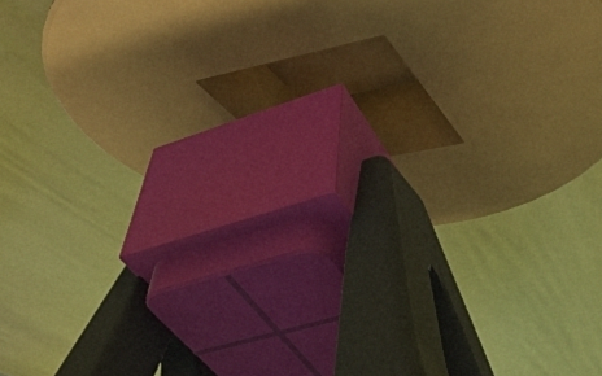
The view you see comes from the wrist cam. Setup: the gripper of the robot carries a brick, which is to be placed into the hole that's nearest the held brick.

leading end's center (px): [295, 186]
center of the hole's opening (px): [334, 113]
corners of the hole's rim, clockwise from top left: [194, 81], [384, 34], [465, 142], [296, 172]
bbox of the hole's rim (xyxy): [194, 34, 465, 172]
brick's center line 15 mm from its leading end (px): [286, 270]
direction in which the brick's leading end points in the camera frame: [0.05, -0.57, 0.82]
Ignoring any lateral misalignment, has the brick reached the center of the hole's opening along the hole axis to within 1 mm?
no
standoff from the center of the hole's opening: 0.0123 m
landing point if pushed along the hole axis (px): [303, 116]
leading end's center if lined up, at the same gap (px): [328, 183]
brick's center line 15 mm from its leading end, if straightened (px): [284, 284]
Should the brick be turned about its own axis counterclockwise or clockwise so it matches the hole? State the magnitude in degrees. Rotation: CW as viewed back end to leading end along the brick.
0°
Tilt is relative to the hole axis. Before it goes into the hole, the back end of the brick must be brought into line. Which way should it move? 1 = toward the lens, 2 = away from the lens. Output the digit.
2
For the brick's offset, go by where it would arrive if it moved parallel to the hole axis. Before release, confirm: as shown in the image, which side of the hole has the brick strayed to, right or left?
Left
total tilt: 15°
